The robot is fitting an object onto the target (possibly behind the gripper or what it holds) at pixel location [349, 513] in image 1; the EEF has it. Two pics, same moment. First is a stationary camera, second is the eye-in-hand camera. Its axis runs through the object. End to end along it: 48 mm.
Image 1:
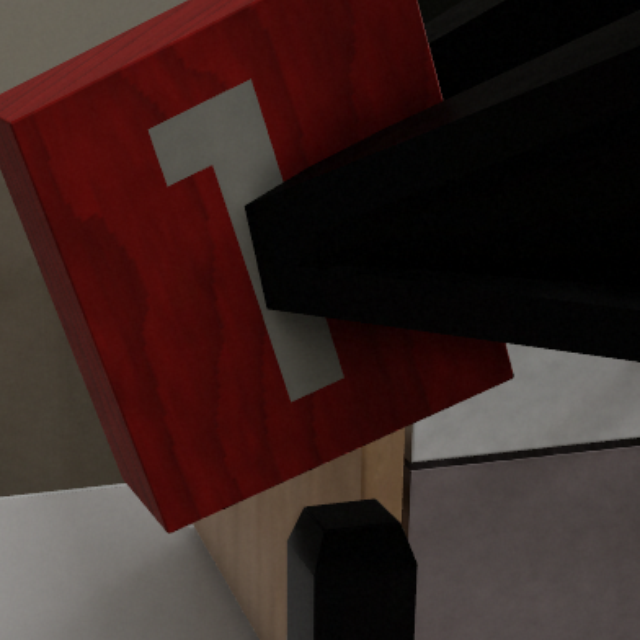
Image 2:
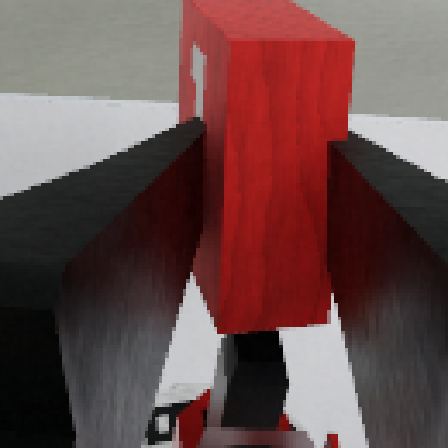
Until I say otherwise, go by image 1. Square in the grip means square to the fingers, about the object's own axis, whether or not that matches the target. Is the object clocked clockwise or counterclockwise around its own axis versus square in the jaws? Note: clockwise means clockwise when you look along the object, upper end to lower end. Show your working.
Across its lower end, its midline runs from [144, 506] to [473, 356]
Square in the fingers, that would run from [137, 489] to [490, 371]
So it's rolled about 15° counterclockwise
So: counterclockwise

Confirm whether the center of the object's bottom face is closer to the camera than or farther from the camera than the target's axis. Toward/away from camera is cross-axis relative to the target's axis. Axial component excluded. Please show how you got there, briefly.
Image 1: lower end at [306, 432], target at [349, 513]
Image 2: lower end at [245, 275], target at [259, 344]
Let g be the gap along the axis, d the offset away from image 1's camera, and s the offset to the right in image 1
s ≈ -4.9 mm
In image 1 it looks 9.3 mm out along the axis: 0.94 g + 0.35 d = 9.3
In image 2 it looks -5.2 mm across the axis (right is positive): 1.0 d + 0.01 s = -5.2
Solving: g = 11.8 mm, d = -5.2 mm
So: closer

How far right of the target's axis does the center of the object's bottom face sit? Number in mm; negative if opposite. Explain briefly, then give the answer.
Lower end at [306, 432], target at [349, 513]
Gap along the axis ≈ 11.9 mm
Pushed straight on, it lands at [305, 529]
Its miss has a component of 43.9 px left
Scale that way ≈ 8.91 px/mm
Offset = 43.9 / 8.91 = 4.9 mm
So: -4.9

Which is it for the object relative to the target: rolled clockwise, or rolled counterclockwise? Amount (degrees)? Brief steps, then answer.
Across its lower end, its midline runs from [144, 506] to [473, 356]
Matched to the target, that would run from [138, 495] to [485, 365]
So it's rolled about 10° counterclockwise
So: counterclockwise, 10 degrees

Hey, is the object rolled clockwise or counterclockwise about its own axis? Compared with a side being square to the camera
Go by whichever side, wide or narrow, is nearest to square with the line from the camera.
counterclockwise

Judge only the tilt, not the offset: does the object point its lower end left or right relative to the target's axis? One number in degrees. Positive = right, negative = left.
16

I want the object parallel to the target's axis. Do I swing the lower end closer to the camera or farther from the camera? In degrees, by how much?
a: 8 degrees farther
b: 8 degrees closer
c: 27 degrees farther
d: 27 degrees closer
b
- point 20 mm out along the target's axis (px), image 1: [353, 349]
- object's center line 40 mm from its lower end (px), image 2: [256, 60]
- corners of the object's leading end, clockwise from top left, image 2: [174, 233], [266, 228], [329, 325], [217, 335]
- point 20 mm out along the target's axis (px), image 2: [276, 267]
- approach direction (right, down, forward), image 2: [-0.17, 0.79, 0.58]
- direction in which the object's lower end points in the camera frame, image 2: [-0.07, 0.94, 0.33]
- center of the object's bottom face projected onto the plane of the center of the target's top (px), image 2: [236, 319]

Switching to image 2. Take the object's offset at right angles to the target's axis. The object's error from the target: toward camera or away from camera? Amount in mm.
Away from camera, 5.0 mm.

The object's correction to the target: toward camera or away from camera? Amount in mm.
Toward camera, 5.0 mm.

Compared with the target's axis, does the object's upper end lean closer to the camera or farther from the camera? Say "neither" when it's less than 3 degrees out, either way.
farther

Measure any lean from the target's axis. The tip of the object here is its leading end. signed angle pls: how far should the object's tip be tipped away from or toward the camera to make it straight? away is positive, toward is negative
+16°
